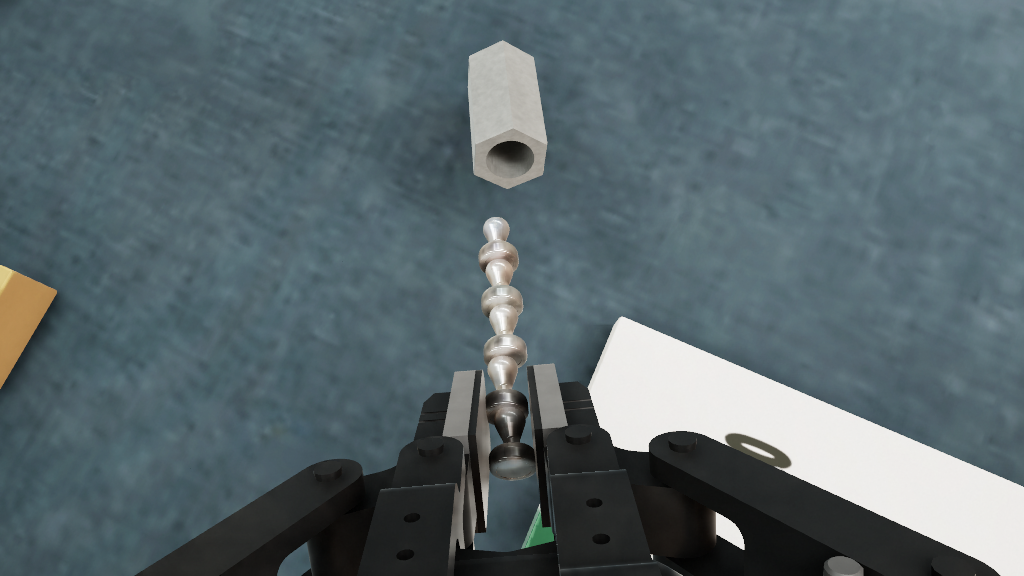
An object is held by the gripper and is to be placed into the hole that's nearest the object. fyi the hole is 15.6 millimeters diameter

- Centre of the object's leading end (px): (495, 223)
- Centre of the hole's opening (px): (510, 160)
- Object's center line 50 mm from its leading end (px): (505, 366)
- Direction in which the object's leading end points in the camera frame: [-0.06, -0.78, 0.63]
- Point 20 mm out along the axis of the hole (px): (515, 205)
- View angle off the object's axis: 46°
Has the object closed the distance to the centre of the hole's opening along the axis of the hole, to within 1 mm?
No
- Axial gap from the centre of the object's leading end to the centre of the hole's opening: 26.5 mm
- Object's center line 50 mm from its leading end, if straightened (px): (508, 367)
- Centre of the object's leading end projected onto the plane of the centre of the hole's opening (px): (490, 161)
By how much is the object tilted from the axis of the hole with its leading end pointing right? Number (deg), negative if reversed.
+1
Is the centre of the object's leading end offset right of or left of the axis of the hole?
Left
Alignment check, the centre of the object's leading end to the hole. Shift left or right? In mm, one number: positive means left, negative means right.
-6.2
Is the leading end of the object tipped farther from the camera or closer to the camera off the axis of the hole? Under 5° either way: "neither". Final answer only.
neither
